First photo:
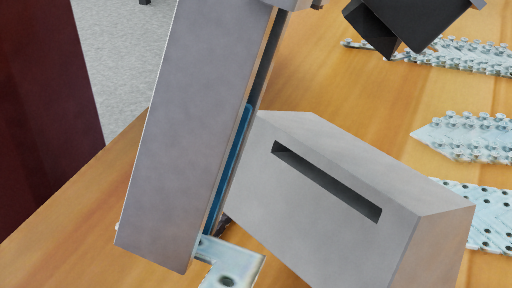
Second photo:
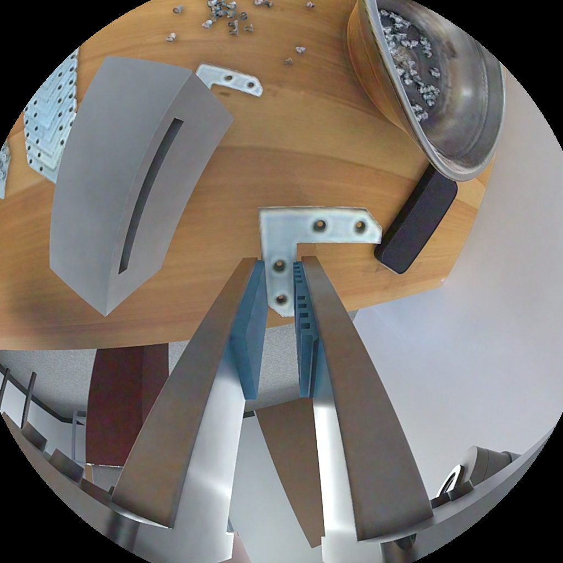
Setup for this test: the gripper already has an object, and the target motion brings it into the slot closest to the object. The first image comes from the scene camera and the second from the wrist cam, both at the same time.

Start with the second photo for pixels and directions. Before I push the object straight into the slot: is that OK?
Not yet. Tilt the object's back end 10° up in the image and 4° towards the camera, pivoting on its leading end. Move the object 17 mm down in the image and 16 mm towards the camera. Then guide it straight in.
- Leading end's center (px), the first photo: (266, 258)
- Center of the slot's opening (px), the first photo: (321, 178)
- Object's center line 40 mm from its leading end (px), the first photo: (145, 270)
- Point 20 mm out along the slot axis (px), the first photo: (283, 182)
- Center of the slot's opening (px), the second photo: (141, 202)
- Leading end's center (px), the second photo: (257, 207)
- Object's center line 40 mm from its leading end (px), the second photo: (334, 279)
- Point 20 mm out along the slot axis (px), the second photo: (192, 233)
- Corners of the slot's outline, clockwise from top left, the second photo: (175, 116), (184, 121), (127, 269), (117, 275)
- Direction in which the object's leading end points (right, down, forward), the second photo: [-0.73, -0.61, -0.30]
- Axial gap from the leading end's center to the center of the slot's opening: 31 mm
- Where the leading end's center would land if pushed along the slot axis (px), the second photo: (185, 167)
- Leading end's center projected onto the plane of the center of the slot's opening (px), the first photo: (328, 243)
